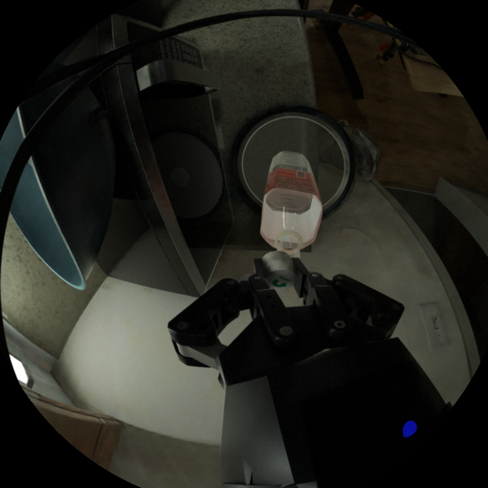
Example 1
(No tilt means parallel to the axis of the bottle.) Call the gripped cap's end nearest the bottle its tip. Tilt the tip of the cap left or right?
Right
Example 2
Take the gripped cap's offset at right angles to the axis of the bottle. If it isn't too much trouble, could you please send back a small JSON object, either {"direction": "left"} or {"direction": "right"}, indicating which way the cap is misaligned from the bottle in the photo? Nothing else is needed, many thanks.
{"direction": "left"}
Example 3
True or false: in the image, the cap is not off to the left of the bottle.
False
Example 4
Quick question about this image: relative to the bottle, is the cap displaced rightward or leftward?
It's displaced leftward.
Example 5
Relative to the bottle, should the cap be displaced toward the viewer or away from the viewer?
Away from the viewer
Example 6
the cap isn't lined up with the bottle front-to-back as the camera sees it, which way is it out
forward, toward the camera
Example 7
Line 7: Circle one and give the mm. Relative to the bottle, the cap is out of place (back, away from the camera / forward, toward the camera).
Forward, toward the camera, 7 mm
